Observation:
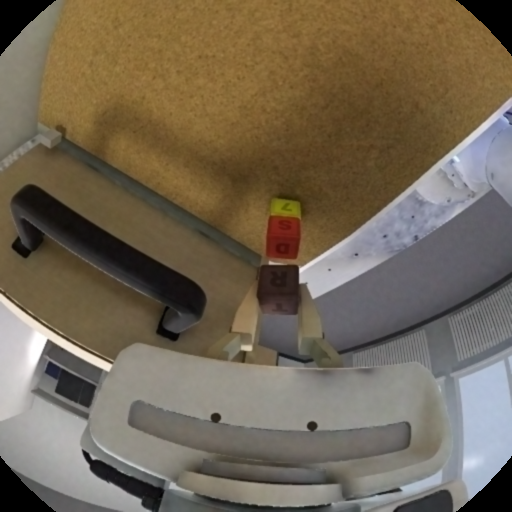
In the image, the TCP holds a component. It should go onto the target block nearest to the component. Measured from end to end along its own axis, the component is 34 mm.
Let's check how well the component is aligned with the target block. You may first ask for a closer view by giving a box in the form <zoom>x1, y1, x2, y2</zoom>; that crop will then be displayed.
<zoom>220, 210, 340, 330</zoom>
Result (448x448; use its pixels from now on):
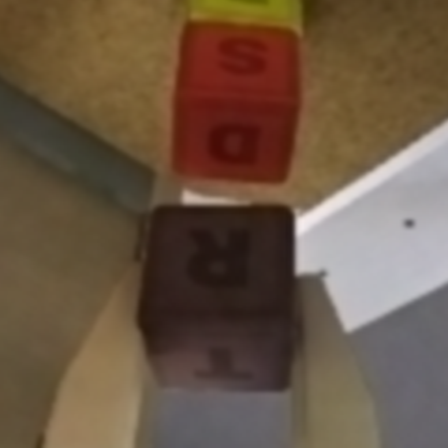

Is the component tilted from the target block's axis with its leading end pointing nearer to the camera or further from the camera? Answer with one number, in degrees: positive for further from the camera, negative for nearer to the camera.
-2

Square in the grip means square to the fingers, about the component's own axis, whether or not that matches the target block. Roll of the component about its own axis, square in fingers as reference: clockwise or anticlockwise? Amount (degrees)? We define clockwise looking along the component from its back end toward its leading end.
6 degrees anticlockwise

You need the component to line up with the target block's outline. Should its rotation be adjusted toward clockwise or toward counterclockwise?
It should be adjusted toward clockwise.

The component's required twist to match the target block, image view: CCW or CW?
CW

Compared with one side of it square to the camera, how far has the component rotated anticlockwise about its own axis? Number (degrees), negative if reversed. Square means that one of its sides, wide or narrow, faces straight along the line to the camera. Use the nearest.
+5

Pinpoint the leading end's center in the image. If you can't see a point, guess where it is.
[225, 240]

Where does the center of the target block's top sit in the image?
[233, 145]

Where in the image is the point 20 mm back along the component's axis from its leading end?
[221, 310]

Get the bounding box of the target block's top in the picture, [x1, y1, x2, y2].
[173, 97, 299, 188]

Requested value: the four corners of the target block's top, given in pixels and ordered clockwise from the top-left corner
[176, 97], [299, 107], [284, 188], [173, 179]

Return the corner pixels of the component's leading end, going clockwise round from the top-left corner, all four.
[151, 199], [292, 198], [292, 277], [167, 276]

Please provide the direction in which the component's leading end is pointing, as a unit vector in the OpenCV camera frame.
[0.11, -0.76, 0.64]

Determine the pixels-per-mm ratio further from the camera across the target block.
2.5

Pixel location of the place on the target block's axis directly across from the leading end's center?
[226, 240]

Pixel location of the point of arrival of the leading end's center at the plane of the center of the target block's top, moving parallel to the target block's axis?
[232, 145]
